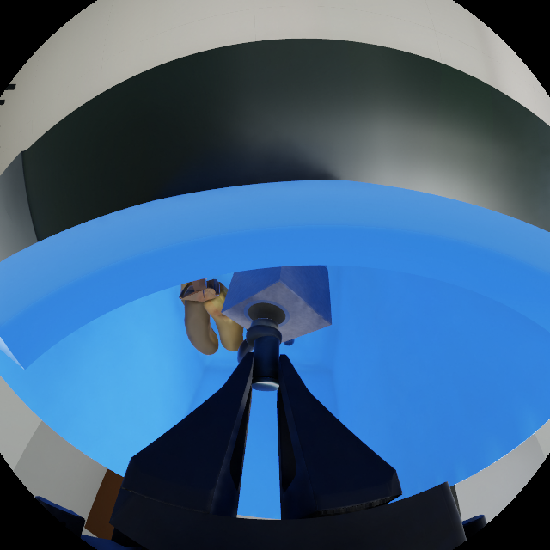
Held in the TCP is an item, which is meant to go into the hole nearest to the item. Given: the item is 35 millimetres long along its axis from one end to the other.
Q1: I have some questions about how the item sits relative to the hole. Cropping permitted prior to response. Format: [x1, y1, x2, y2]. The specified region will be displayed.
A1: [210, 280, 330, 400]
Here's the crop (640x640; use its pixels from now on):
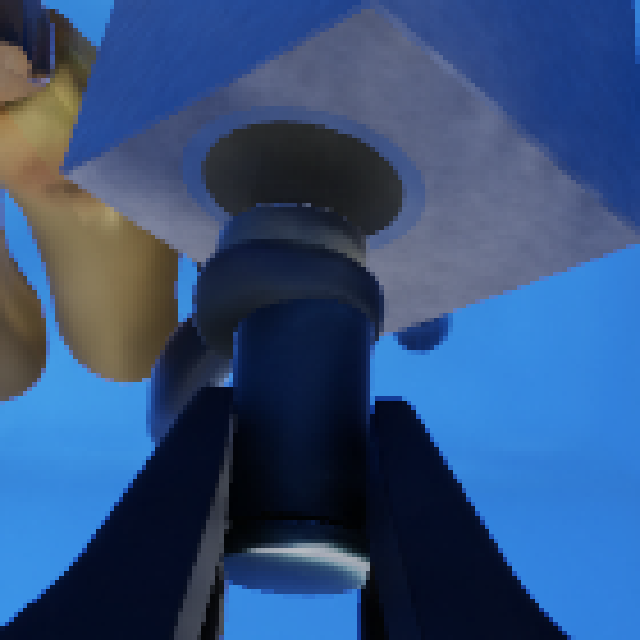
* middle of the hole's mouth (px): [302, 187]
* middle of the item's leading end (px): [293, 235]
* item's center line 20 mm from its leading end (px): [281, 419]
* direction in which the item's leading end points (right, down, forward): [0.03, -0.71, 0.71]
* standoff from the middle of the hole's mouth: 6.2 mm
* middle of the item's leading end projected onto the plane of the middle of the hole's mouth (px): [301, 185]
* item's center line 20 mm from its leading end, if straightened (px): [264, 416]

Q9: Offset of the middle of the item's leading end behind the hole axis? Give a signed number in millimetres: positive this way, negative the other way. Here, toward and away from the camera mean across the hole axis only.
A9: -0.2

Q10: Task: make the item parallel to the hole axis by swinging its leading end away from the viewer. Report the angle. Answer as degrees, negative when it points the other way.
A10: 0
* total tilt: 5 degrees
